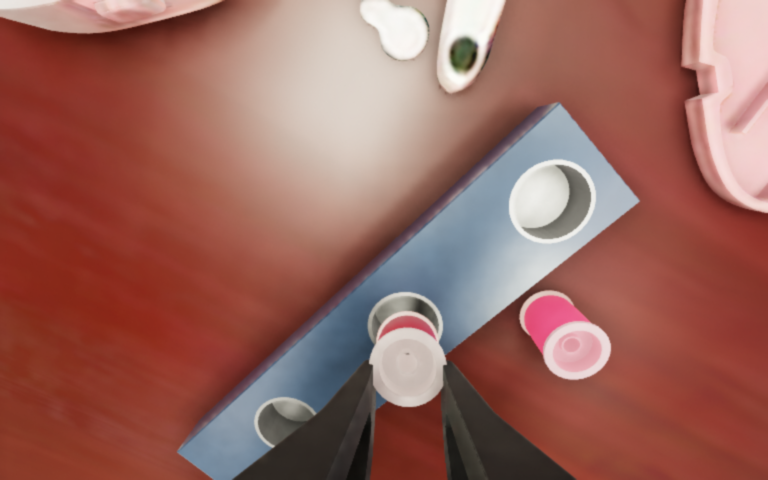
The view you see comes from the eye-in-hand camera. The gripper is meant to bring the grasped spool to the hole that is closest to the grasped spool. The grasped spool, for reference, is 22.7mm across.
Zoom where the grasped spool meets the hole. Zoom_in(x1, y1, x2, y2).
zoom_in(310, 260, 520, 470)
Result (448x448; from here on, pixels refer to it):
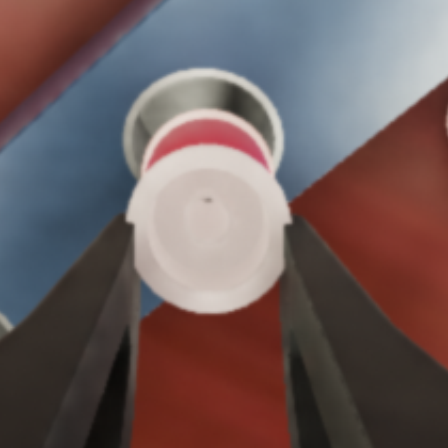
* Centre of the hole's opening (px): (202, 142)
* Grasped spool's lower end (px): (207, 174)
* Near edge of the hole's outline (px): (200, 76)
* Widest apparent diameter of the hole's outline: 144 px
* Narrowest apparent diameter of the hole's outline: 127 px
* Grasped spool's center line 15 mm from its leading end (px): (208, 201)
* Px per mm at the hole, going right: 5.6
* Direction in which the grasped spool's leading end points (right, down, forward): [0.06, 0.01, 1.00]
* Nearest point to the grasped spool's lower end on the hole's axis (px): (203, 158)
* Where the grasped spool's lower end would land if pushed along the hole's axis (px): (207, 157)
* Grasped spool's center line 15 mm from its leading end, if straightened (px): (209, 228)
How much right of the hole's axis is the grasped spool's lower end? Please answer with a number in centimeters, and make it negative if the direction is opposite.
0.07
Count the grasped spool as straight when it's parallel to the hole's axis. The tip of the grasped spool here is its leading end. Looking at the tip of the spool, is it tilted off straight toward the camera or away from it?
Away
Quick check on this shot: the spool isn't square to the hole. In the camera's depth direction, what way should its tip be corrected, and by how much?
Toward the camera, 17°
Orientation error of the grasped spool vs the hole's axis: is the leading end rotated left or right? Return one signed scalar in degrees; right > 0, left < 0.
0
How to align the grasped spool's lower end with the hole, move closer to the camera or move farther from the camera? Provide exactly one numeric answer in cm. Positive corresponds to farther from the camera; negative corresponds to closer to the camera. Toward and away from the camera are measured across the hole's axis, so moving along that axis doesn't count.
-0.30
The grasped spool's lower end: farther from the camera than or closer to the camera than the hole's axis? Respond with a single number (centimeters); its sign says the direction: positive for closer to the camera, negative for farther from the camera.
-0.30
